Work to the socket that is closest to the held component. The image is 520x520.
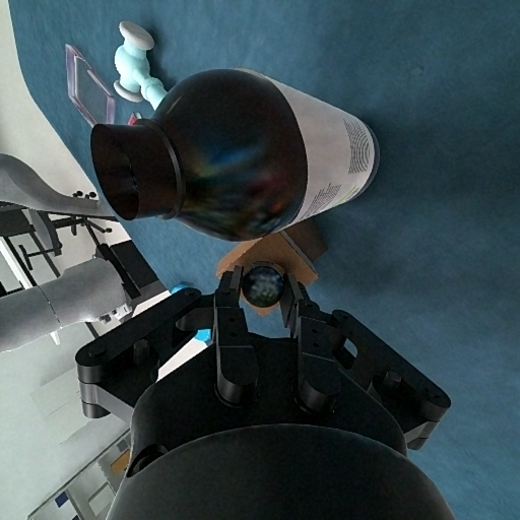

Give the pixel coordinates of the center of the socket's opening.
(266, 282)
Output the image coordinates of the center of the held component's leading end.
(262, 280)
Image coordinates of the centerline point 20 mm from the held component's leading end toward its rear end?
(263, 288)
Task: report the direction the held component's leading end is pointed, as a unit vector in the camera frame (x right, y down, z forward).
[-0.03, -0.19, 0.98]
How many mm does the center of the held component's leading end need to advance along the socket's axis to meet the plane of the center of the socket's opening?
5.5 mm
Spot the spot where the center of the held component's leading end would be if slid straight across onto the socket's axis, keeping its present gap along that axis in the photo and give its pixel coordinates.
(267, 286)
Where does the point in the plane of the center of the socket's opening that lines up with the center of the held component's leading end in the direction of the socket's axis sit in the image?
(261, 276)
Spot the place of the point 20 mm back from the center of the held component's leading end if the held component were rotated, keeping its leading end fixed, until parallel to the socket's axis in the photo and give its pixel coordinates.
(263, 295)
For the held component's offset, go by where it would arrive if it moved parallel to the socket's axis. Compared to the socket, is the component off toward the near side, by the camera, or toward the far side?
Toward the near side, 5.6 mm.
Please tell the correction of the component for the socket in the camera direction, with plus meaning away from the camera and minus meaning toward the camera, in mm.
+5.6 mm
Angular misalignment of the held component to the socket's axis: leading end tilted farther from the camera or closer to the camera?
Farther
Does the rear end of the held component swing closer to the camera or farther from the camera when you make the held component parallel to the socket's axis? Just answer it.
Farther
